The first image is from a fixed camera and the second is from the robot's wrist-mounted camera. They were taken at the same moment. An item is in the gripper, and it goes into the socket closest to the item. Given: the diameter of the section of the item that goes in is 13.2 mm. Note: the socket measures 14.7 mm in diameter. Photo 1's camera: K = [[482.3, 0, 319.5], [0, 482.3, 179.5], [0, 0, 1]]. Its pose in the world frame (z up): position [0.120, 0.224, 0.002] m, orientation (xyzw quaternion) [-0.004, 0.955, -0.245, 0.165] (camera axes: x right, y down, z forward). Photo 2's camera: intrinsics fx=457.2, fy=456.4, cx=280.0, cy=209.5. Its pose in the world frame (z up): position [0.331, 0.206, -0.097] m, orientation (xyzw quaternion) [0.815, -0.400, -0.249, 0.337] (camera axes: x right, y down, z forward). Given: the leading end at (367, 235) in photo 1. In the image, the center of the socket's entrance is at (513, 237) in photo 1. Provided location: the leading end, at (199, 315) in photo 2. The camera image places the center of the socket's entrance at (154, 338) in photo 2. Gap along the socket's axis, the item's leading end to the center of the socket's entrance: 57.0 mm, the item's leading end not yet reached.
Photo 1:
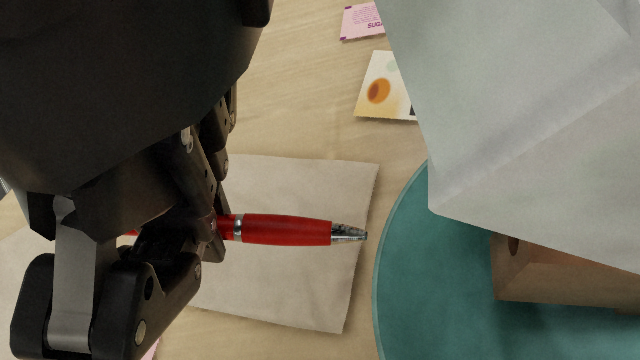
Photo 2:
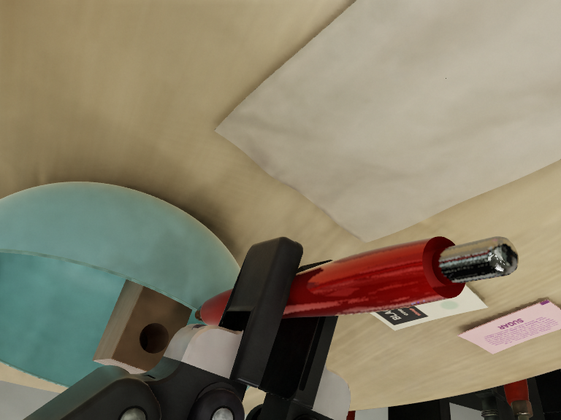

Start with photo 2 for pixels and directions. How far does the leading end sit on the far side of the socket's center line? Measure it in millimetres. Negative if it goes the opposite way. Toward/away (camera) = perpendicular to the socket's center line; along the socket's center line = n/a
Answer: 3.2
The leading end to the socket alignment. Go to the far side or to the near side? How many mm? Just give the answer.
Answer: near side, 3.2 mm
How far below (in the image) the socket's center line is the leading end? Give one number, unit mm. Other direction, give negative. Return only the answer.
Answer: -5.4
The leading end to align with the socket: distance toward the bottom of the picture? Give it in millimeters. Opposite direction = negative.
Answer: 5.4
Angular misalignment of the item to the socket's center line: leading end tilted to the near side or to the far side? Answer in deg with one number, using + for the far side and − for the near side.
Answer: 1
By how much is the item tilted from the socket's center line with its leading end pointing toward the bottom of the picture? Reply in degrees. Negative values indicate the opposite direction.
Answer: -1
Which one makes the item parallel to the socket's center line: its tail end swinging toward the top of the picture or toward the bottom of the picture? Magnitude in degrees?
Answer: up, 1 deg
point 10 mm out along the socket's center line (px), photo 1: (487, 235)
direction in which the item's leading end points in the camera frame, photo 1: [1.00, 0.05, -0.07]
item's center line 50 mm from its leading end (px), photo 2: (254, 304)
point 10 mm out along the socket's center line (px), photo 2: (160, 336)
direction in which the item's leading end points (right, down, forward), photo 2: [-0.49, 0.26, 0.83]
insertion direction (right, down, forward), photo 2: [-0.51, 0.28, 0.81]
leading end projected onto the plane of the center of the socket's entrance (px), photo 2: (158, 325)
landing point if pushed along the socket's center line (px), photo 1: (508, 243)
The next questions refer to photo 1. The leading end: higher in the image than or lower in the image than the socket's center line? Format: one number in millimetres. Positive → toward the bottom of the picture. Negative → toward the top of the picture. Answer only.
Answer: 2.6
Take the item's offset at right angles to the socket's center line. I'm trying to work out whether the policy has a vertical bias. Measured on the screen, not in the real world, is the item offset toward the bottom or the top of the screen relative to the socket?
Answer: Bottom
